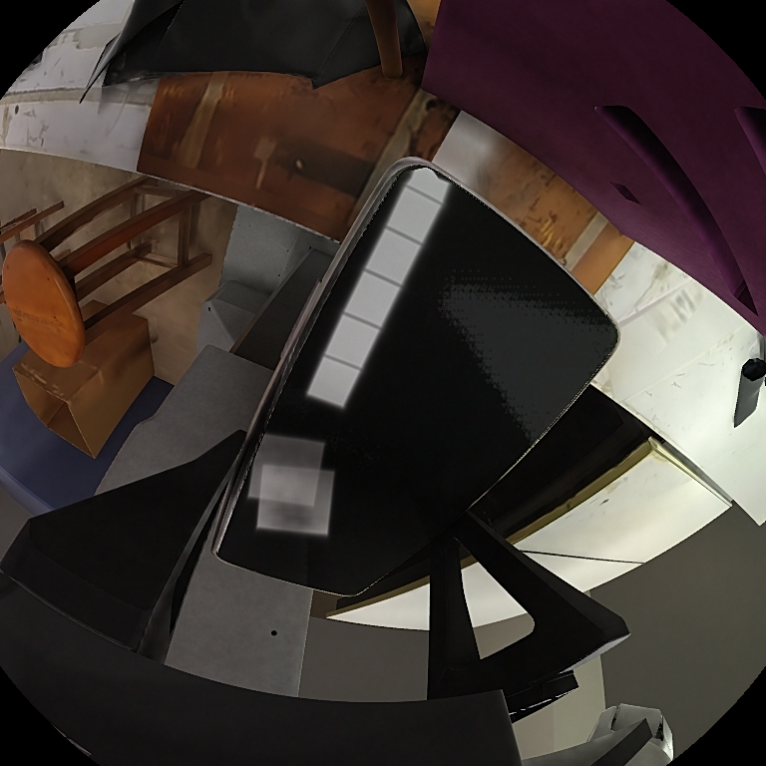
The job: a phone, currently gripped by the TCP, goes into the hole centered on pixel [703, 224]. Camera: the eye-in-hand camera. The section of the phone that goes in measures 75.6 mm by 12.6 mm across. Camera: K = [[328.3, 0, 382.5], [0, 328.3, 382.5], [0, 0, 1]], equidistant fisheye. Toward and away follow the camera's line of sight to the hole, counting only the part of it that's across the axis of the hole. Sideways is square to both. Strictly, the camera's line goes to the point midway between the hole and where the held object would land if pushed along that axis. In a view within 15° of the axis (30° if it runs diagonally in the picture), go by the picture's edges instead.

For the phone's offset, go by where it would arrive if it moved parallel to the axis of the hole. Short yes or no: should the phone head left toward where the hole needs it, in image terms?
No
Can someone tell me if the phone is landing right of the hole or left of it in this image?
It's landing left of it.
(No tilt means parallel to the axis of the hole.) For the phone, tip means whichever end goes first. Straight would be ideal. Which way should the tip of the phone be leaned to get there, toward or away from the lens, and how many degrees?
Toward the lens, 11°
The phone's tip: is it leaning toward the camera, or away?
away
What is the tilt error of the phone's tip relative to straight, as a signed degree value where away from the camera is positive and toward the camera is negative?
+11°
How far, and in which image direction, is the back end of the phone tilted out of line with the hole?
3° to the right
